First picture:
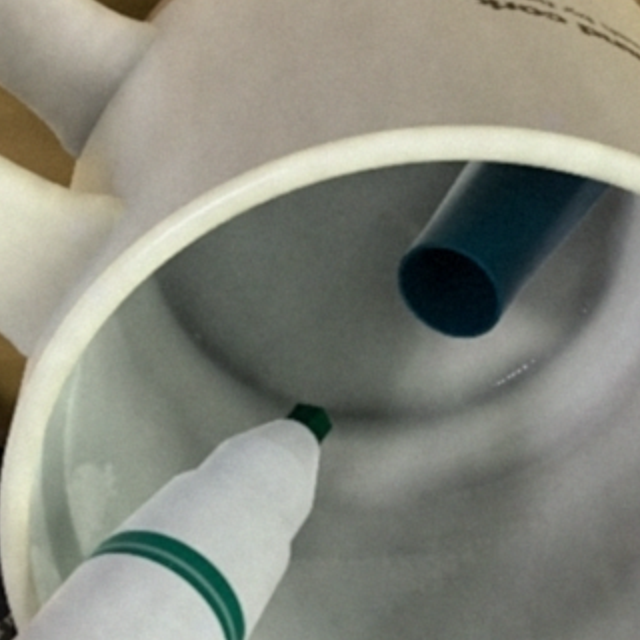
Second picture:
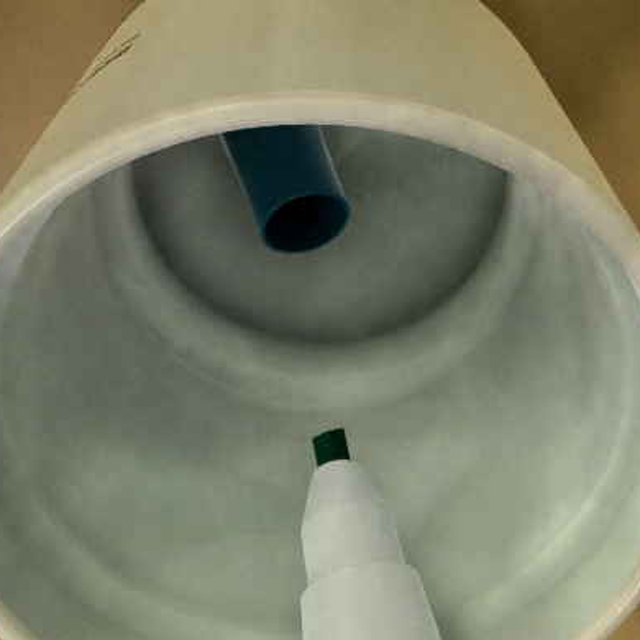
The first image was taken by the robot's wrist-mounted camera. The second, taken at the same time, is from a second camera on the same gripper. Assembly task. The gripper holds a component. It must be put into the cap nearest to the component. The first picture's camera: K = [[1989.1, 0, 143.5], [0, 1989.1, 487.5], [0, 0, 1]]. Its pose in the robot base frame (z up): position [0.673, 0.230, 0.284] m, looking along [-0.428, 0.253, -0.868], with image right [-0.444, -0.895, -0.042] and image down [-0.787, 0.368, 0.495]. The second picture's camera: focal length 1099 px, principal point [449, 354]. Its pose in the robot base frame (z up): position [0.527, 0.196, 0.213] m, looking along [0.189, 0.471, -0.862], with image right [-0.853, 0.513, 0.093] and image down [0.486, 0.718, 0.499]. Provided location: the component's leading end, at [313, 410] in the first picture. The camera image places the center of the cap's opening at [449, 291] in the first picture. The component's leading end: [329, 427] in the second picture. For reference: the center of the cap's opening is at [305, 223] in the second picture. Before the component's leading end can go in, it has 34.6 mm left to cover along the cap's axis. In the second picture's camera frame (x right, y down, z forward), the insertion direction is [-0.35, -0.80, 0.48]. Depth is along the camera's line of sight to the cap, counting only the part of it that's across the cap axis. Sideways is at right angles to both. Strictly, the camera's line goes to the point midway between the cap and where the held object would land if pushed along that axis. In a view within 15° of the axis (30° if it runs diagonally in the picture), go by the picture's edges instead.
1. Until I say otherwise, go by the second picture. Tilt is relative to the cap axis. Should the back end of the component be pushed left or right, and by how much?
Right, 7°
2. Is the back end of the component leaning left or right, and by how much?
Left, 7°
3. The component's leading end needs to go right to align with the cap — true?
Yes
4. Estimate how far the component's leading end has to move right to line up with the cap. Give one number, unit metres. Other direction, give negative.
0.007
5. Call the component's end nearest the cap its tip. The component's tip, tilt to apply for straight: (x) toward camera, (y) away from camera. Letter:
x
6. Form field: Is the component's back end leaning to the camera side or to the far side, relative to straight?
The back end leans 4° to the camera side.
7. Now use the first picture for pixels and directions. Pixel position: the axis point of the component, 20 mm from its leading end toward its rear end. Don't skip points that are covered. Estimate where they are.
[235, 507]
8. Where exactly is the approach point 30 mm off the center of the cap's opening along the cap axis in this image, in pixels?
[340, 435]
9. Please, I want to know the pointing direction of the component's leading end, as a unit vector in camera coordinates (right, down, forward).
[0.47, -0.54, 0.70]
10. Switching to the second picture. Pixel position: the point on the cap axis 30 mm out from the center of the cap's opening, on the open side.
[367, 382]
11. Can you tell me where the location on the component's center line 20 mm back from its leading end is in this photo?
[356, 557]
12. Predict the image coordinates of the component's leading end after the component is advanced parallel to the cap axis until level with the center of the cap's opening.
[262, 239]
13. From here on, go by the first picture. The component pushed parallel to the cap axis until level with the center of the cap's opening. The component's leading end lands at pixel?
[443, 243]
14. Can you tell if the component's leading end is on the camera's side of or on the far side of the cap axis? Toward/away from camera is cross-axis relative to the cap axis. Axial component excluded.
Camera's side
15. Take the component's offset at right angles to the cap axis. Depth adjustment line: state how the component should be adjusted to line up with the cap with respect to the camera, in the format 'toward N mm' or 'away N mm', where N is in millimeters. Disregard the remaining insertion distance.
away 6 mm
